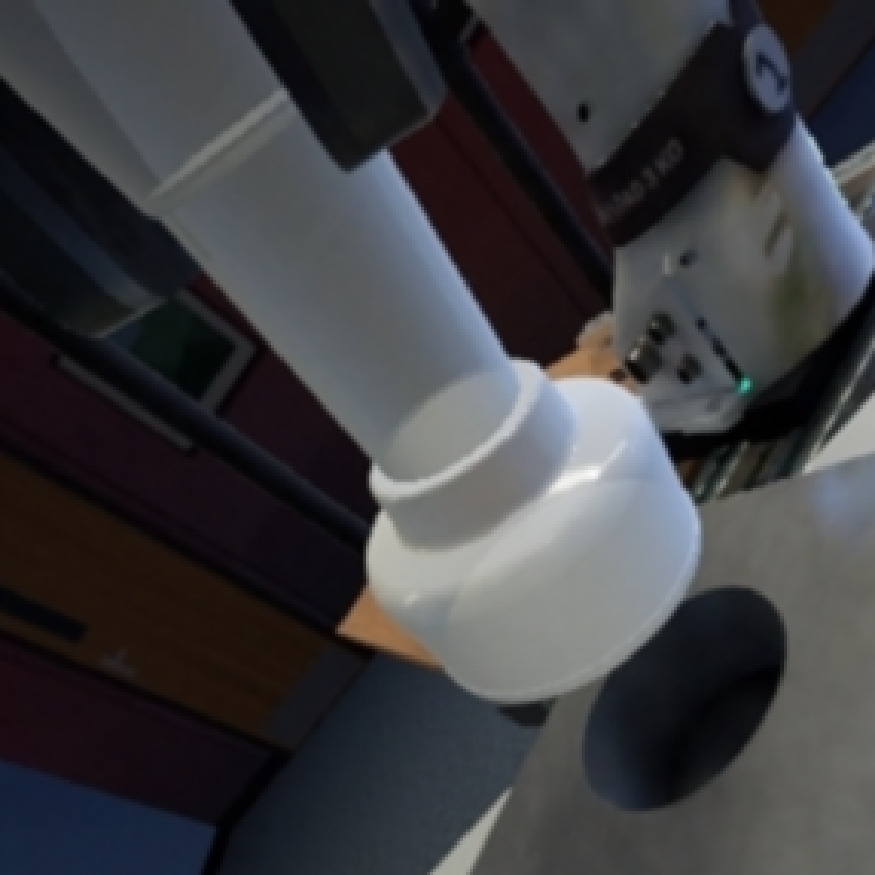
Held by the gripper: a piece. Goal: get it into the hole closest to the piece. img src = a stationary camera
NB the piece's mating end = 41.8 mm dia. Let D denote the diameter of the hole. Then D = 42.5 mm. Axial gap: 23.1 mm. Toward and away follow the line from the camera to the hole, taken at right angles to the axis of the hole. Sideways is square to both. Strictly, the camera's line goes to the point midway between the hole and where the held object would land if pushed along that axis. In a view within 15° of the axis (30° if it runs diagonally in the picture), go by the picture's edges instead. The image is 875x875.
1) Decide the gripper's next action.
Swing the piece's rear end 11 degrees down in the image and 13 degrees away from the camera, pivoting on its leading end. Move the piece 2.3 mm down in the image and 5.1 mm toward the camera. Then push it straight in.
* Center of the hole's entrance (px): [673, 693]
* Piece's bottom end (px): [566, 581]
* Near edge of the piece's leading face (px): [638, 651]
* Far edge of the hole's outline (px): [625, 650]
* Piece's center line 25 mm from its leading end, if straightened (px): [398, 436]
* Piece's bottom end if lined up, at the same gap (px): [566, 604]
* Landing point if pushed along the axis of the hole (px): [669, 671]
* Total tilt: 17 degrees
